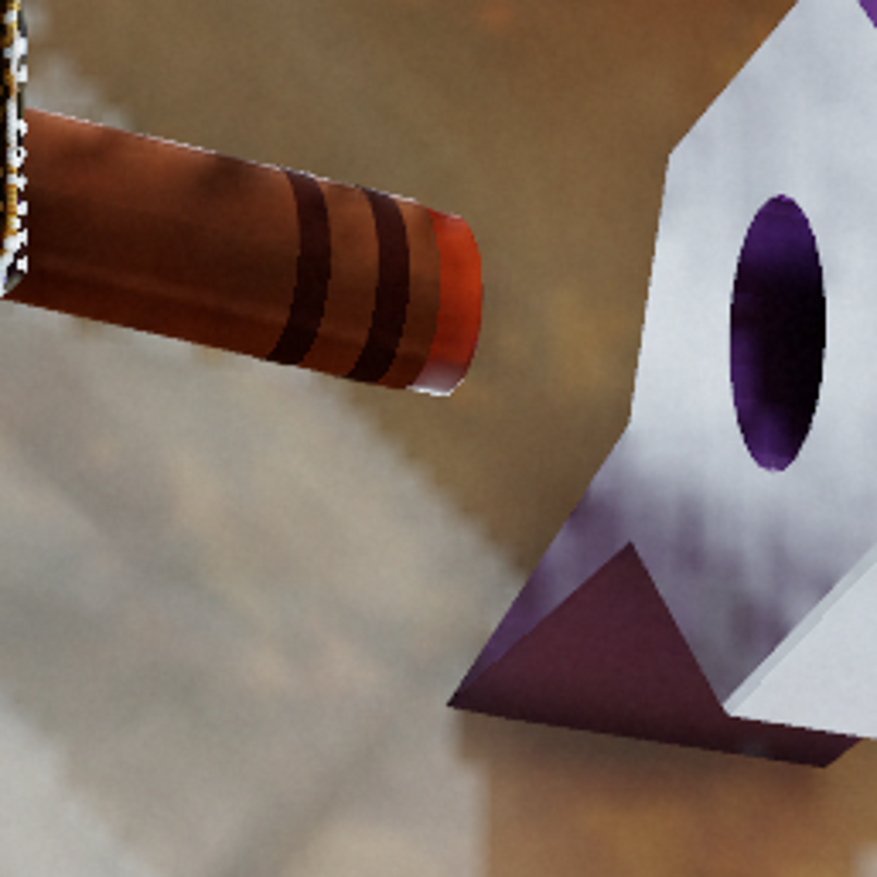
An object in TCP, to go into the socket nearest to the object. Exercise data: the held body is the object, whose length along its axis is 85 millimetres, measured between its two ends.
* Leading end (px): (458, 307)
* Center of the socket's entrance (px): (776, 332)
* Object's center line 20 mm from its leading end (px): (140, 231)
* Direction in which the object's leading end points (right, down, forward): [0.87, 0.21, 0.45]
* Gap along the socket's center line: 19 mm
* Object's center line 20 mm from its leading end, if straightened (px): (131, 248)
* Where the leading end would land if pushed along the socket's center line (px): (756, 361)
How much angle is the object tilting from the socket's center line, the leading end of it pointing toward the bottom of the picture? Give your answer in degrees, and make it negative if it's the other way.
3
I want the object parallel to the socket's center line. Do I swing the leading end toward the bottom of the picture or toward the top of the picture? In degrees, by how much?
Up, 3°
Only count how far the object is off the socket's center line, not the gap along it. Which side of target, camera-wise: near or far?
Far.
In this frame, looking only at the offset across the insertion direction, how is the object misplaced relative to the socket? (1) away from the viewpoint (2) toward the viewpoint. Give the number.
1
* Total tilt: 4°
